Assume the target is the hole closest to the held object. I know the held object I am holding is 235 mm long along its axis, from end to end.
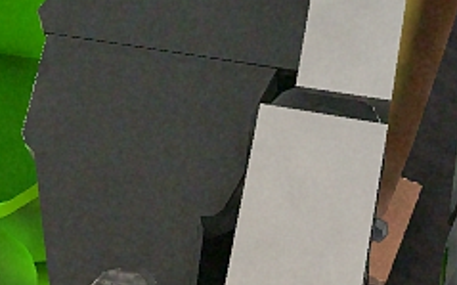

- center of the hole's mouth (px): (376, 229)
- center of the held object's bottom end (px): (377, 209)
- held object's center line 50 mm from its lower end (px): (384, 180)
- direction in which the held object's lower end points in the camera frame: [-0.06, 0.15, 0.99]
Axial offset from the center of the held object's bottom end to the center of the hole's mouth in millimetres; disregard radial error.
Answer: Unclear when looking along the axis: roughly 0 to 8 mm. A side view would help.
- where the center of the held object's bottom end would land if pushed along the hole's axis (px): (377, 209)
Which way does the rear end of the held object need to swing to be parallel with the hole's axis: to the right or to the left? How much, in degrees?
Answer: right, 1°
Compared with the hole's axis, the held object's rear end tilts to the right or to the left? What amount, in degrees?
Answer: left, 1°
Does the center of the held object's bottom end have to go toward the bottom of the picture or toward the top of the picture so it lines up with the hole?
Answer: down
